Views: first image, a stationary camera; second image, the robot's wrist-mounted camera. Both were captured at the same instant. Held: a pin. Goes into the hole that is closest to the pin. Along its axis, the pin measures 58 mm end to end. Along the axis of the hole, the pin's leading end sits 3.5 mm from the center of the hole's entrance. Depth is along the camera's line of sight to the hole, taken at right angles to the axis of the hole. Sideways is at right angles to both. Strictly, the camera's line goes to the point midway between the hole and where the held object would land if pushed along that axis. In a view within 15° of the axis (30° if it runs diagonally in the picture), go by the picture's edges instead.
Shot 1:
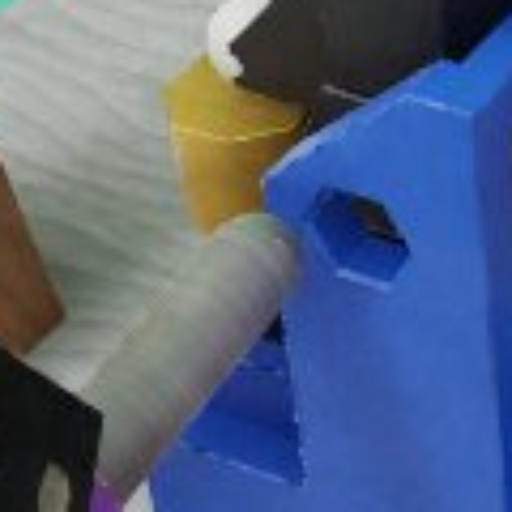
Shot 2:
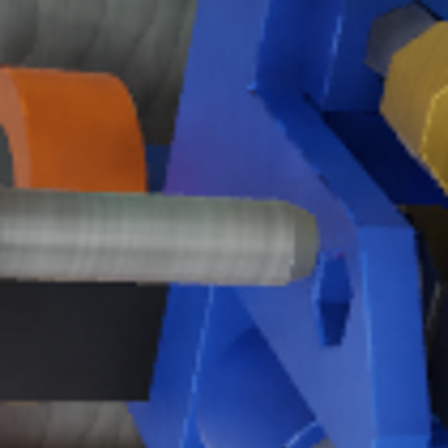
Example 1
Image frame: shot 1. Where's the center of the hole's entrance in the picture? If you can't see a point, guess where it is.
(358, 238)

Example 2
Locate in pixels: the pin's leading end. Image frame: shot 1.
(272, 240)

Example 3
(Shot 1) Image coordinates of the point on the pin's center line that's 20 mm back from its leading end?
(133, 408)

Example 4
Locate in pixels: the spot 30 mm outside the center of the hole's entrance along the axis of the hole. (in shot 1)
(135, 476)

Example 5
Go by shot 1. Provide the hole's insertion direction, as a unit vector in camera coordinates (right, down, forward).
[0.46, -0.55, 0.69]

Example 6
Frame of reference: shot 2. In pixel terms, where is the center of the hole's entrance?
(331, 298)

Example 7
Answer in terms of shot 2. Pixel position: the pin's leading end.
(309, 244)

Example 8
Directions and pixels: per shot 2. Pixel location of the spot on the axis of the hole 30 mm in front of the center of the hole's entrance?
(6, 290)

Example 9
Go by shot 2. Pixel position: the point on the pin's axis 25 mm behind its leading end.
(29, 233)

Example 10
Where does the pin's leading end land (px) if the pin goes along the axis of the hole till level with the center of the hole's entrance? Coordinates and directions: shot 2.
(345, 245)

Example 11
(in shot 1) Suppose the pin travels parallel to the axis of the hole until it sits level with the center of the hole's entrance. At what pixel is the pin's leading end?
(297, 215)

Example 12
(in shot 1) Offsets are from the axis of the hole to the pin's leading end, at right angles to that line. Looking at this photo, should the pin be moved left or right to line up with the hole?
It should be moved right.

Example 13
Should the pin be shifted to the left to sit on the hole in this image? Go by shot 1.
No

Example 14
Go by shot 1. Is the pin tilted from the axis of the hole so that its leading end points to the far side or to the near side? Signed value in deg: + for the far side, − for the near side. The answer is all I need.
-2

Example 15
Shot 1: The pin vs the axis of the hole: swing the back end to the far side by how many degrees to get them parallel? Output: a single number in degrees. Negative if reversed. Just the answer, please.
-2

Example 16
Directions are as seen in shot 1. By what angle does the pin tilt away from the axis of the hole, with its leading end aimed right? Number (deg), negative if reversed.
-4

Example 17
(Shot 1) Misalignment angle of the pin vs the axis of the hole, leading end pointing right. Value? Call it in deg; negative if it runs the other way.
-4
